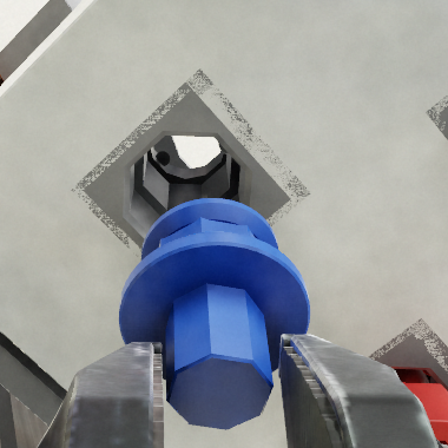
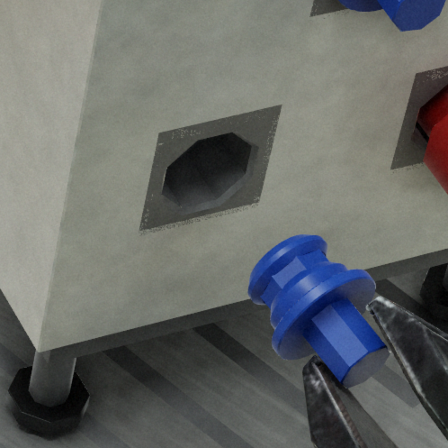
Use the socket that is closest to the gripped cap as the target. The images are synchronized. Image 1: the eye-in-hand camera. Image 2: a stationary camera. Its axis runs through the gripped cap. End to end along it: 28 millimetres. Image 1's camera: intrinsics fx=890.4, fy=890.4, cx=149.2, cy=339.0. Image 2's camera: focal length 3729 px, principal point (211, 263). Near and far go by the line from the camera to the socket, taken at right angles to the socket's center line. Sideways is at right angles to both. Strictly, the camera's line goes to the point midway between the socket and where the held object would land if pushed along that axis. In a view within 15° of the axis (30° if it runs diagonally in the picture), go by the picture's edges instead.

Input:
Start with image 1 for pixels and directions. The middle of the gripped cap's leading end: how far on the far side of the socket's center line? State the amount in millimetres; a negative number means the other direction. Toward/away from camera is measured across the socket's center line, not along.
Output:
-2.0
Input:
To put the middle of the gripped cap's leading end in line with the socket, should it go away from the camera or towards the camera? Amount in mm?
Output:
2.0 mm away
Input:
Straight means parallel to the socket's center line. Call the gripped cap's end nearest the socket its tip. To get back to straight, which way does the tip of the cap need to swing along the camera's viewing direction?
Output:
Away from the camera
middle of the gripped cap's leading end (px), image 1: (208, 248)
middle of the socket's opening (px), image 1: (187, 194)
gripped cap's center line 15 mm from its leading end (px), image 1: (214, 319)
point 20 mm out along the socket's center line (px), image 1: (187, 238)
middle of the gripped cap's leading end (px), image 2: (280, 260)
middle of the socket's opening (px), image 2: (208, 172)
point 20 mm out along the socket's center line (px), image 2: (254, 242)
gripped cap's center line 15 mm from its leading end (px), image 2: (326, 317)
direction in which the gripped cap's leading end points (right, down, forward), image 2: [-0.57, -0.72, 0.39]
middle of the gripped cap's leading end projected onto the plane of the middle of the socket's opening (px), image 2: (213, 158)
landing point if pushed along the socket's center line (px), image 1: (205, 181)
